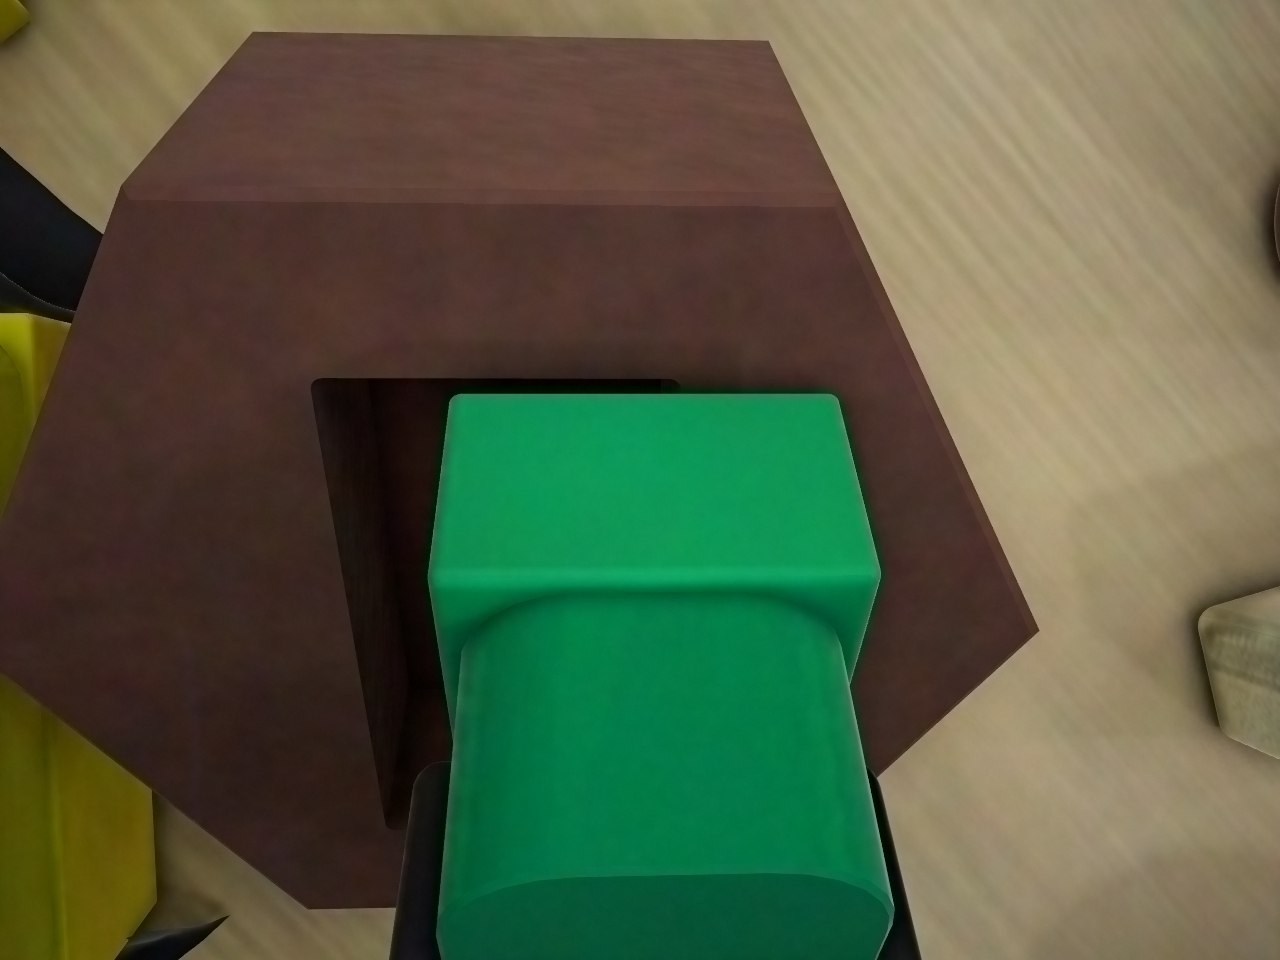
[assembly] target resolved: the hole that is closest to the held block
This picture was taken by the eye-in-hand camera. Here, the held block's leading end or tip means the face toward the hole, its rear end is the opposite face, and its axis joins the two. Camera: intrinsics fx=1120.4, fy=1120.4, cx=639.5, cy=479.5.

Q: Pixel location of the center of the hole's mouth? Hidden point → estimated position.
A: (511, 639)
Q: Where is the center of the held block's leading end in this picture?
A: (634, 635)
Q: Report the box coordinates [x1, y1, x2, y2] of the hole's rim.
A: [308, 377, 682, 830]
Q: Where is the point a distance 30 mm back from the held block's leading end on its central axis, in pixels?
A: (647, 937)
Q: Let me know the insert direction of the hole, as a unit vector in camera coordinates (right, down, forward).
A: [-0.04, -0.60, 0.80]
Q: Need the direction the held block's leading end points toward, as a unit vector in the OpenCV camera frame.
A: [-0.04, -0.71, 0.71]
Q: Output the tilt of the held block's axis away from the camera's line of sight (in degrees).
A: 53 degrees
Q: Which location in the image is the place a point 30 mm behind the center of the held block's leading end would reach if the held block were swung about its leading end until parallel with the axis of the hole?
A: (648, 909)
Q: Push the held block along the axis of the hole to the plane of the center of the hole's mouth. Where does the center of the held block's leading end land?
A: (632, 591)
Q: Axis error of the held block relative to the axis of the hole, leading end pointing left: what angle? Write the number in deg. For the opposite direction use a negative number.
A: 0
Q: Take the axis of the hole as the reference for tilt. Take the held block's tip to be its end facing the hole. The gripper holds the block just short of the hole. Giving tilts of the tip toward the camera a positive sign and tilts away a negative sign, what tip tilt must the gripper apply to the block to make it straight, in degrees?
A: -8°
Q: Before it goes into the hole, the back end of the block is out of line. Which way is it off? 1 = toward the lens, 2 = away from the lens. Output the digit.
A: 2
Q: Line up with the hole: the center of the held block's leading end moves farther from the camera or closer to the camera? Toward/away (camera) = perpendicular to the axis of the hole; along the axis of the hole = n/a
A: Farther
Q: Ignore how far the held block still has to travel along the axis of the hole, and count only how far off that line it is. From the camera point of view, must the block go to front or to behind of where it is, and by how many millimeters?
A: To behind, 7 mm
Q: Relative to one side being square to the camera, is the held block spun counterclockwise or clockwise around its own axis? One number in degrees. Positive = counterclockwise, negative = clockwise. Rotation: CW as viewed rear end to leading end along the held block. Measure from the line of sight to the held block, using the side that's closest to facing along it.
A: -3
